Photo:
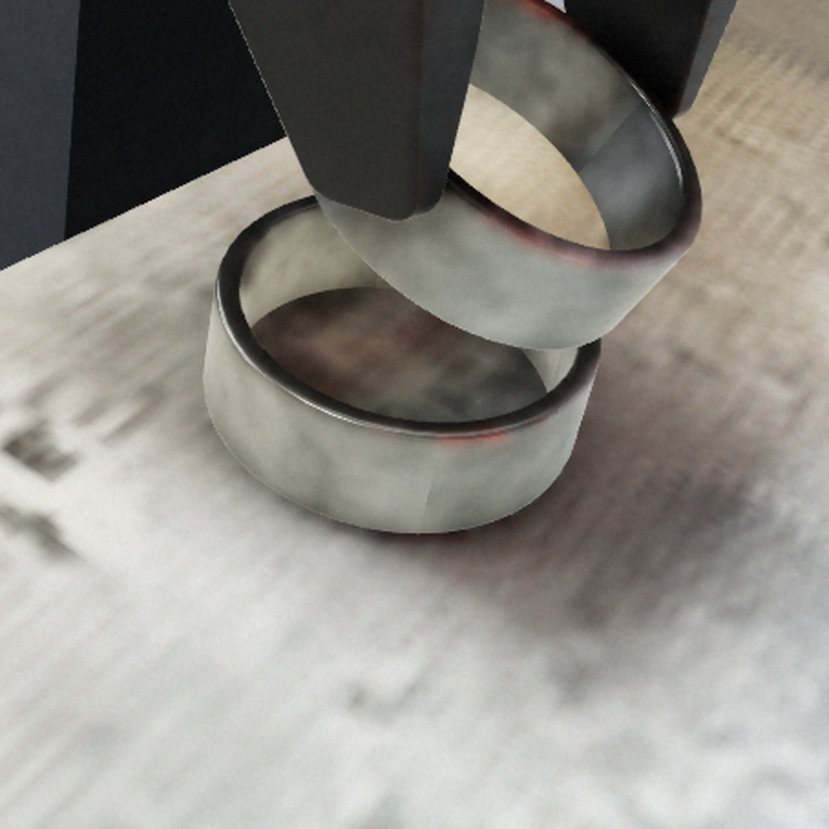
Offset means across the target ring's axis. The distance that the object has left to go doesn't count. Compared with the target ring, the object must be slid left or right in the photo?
Left

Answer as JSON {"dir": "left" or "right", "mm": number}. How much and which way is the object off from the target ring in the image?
{"dir": "right", "mm": 2.8}

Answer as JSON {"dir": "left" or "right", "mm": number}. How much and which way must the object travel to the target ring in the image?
{"dir": "left", "mm": 2.8}

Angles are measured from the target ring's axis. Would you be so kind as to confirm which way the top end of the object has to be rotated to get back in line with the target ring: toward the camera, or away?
Away

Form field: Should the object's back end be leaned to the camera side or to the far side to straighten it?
The back end should be leaned 4.9° to the far side.

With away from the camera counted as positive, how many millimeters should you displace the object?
-3.6 mm

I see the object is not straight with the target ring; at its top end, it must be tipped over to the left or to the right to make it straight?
It must be tipped to the left.

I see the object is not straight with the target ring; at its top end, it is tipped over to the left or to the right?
It is tipped to the right.
